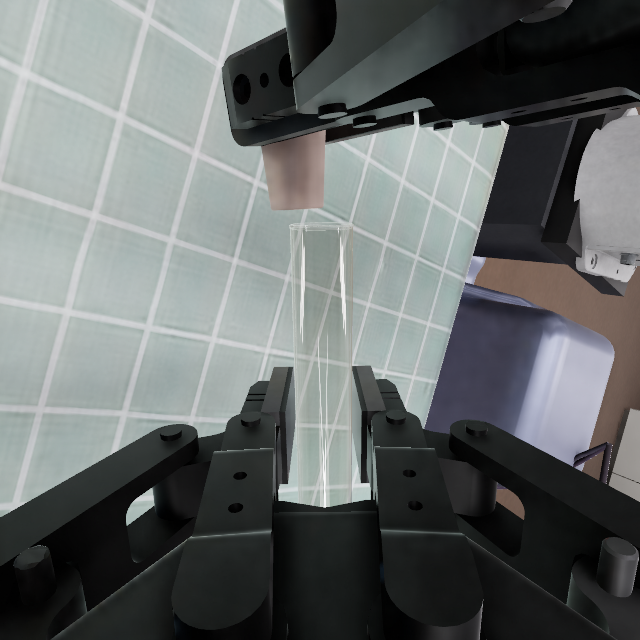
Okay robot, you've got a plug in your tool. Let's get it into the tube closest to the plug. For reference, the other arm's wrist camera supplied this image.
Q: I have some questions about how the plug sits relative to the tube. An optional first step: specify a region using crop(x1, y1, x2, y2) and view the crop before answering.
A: crop(210, 50, 400, 240)
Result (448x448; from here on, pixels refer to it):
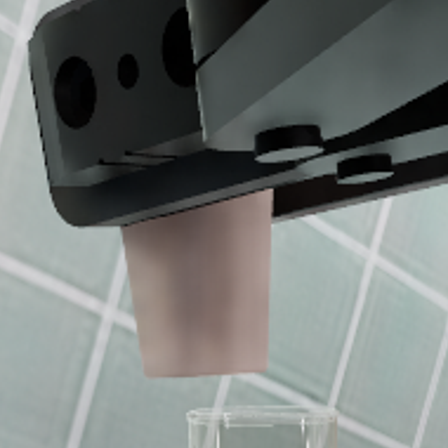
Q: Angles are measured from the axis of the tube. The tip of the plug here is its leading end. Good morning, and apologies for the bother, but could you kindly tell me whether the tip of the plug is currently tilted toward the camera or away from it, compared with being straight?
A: Toward
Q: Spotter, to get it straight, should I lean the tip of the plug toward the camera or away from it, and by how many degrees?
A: Away from the camera, 1.5°
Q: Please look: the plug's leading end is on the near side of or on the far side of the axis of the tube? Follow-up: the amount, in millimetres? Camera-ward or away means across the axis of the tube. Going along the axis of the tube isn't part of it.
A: Can't tell exactly from this view: probably between 11.0 mm to the near side and 11.0 mm to the far side. A closer look or another angle would help.
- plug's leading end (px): [206, 376]
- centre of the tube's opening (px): [262, 410]
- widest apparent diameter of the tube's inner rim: 131 px
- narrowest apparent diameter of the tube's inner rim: 7 px
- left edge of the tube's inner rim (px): [196, 411]
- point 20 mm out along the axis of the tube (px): [260, 245]
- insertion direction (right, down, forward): [0.01, 0.97, 0.25]
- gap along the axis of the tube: 4.5 mm
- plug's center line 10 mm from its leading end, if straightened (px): [204, 291]
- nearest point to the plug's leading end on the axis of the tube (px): [262, 374]
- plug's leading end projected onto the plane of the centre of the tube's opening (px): [207, 412]
